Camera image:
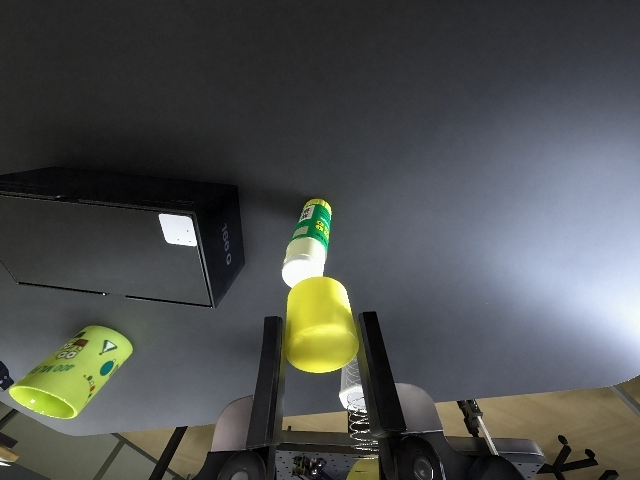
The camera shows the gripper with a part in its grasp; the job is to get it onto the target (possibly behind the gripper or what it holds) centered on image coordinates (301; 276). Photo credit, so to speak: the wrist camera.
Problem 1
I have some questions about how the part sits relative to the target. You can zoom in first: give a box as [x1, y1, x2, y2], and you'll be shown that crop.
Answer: [230, 230, 390, 390]
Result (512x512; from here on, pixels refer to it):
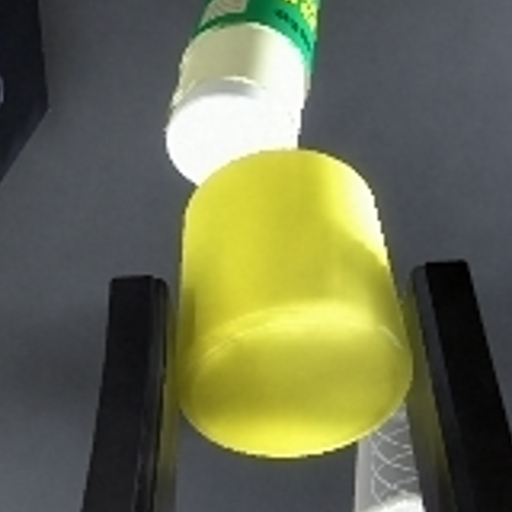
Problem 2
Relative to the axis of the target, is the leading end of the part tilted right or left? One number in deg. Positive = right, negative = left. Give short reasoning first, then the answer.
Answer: Leading end at x=280, y=222
20 mm back along its center line: x=290, y=329
If it were straight, that would be at x=267, y=328
The difference has a component of 22.6 px right
At about 7.31 px/mm, that's 22.6 / 7.31 = 3.1 mm
Its back end leans asin(3.1 / 20) = 9° that way, so its leading end points left
Answer: -9
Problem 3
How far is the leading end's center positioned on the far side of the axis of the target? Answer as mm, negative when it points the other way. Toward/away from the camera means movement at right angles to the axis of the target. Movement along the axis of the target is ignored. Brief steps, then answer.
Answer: Leading end at x=280, y=222, target at x=227, y=147
Gap along the axis ≈ 23.8 mm
Pushed straight on, it lands at x=291, y=133
Its miss has a component of 25.7 px toward the camera
Scale that way ≈ 4.1 px/mm
Offset = 25.7 / 4.1 = 6.3 mm
Answer: -6.3
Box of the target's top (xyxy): [164, 94, 290, 196]
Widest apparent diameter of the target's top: 127 px
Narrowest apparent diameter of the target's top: 99 px
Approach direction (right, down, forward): [0.08, -0.48, 0.87]
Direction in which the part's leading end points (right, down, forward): [-0.07, -0.49, 0.87]
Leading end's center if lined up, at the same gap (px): x=204, y=237
